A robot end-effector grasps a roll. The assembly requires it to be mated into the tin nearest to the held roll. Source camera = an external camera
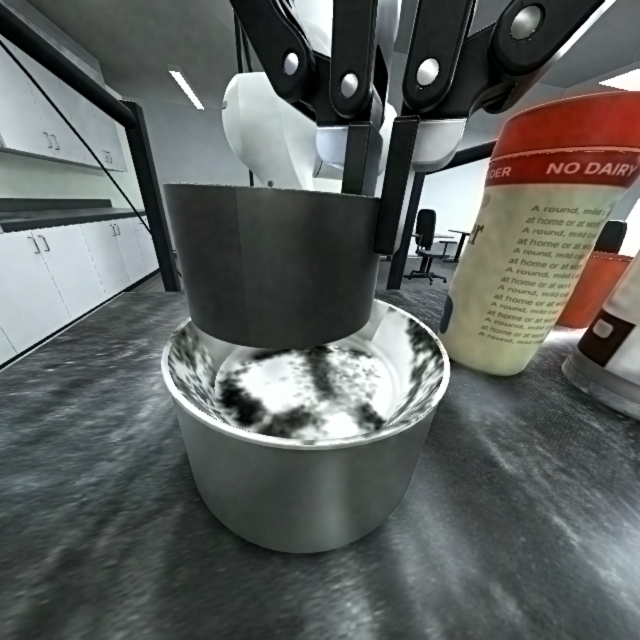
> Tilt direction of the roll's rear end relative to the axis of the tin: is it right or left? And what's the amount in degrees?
Left, 0.5°
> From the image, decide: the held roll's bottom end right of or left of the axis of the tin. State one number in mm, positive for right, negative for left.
-13
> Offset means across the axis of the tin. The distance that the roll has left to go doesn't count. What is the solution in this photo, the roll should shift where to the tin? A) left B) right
B
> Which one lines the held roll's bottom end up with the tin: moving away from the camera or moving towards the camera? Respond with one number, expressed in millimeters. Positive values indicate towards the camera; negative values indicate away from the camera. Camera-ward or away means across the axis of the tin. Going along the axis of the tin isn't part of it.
+17
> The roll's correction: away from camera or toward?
Toward the camera.
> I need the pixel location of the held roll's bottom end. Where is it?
(285, 301)
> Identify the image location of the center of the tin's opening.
(310, 328)
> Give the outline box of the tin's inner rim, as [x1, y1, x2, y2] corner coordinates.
[169, 288, 442, 437]
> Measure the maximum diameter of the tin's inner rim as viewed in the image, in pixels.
274 px
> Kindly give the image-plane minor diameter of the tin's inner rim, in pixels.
148 px
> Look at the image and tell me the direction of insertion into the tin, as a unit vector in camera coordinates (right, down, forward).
[-0.06, 0.89, 0.45]
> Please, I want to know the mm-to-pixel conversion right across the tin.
2.1
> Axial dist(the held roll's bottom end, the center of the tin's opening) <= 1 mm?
No
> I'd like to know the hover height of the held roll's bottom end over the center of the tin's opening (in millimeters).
6 mm
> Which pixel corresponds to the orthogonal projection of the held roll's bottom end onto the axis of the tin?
(311, 316)
